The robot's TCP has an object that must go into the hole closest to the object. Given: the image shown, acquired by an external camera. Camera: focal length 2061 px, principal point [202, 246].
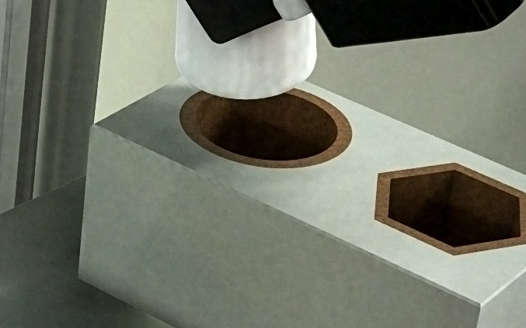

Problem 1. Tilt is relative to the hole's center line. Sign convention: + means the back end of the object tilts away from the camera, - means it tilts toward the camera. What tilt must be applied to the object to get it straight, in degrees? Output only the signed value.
+6

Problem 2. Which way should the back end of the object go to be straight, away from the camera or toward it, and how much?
Away from the camera, 6 degrees.

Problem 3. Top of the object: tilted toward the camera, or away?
Toward

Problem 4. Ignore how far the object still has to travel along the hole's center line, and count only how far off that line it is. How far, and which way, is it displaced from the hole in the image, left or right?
7.0 mm left

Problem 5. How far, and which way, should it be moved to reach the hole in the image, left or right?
7.0 mm right

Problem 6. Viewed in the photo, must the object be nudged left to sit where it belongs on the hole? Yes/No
No

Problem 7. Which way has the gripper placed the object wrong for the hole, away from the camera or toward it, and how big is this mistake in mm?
Away from the camera, 4.3 mm.

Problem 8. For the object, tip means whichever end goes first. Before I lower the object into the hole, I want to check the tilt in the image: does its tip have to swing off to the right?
No

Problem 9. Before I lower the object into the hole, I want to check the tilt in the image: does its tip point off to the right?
Yes

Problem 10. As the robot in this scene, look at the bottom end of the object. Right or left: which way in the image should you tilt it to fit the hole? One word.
left
